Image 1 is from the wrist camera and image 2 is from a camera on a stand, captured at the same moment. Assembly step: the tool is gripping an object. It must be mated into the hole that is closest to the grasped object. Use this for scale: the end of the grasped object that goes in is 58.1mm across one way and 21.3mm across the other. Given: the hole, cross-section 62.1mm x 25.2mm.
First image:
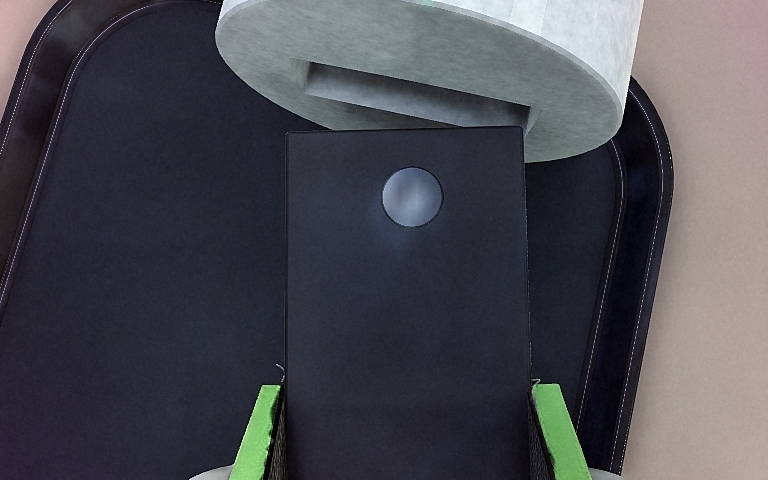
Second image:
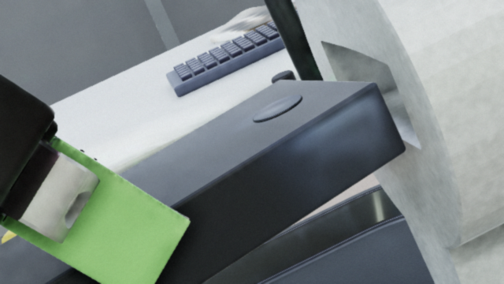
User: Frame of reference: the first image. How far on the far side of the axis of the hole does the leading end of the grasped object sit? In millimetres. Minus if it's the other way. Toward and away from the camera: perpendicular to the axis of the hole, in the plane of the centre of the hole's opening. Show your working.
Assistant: The first image: leading end at (403, 138), hole at (413, 100)
The second image: leading end at (339, 111), hole at (365, 89)
Let g be the gap along the axis, d the offset away from the first image's camera, and s the offset to the right in the first image
s ≈ -0.3 mm
In the first image it looks 9.8 mm out along the axis: 0.94 g + 0.34 d = 9.8
In the second image it looks 2.4 mm across the axis (down is positive): 0.95 d + 0.32 s = 2.4
Solving: g = 9.5 mm, d = 2.6 mm
Answer: +2.6
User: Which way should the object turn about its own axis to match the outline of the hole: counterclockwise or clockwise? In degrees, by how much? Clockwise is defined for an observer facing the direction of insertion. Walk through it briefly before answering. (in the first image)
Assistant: Across its leading end, its midline runs from (292, 141) to (517, 134)
Matched to the hole, that would run from (291, 140) to (516, 135)
So it's rolled about 1° counterclockwise
Answer: Clockwise, 1 degree
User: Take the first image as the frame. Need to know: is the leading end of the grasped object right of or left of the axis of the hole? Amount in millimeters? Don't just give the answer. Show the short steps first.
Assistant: Leading end at (403, 138), hole at (413, 100)
Gap along the axis ≈ 9.5 mm
Pushed straight in, it lands at (411, 103)
Its miss has a component of 1.1 px left
Scale that way ≈ 3.88 px/mm
Offset = 1.1 / 3.88 = 0.3 mm
Answer: Left, 0.3 mm
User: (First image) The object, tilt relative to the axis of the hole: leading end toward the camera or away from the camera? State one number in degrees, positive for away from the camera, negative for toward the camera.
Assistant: -1
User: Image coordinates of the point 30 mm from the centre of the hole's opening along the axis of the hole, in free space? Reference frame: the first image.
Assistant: (388, 213)
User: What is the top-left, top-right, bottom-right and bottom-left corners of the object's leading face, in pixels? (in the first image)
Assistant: (284, 130), (524, 123), (511, 144), (299, 150)
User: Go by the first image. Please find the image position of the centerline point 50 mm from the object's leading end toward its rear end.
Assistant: (407, 333)
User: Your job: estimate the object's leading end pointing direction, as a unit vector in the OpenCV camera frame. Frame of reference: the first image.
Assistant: [-0.02, -0.99, 0.10]
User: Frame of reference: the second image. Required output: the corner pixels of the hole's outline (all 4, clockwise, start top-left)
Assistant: (319, 38), (387, 61), (422, 150), (349, 110)
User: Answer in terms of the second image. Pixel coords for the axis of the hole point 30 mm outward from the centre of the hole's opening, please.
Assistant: (271, 134)
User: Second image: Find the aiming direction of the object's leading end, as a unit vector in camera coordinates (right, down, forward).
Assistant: [0.81, -0.49, 0.32]
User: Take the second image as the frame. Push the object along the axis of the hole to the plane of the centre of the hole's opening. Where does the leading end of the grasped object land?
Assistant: (368, 97)
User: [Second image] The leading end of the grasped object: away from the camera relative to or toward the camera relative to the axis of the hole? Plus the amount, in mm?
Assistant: Away, 1.1 mm
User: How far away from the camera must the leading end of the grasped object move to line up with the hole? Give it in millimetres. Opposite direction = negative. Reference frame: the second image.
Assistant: -1.1
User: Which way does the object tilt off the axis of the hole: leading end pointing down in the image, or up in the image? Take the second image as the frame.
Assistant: Up
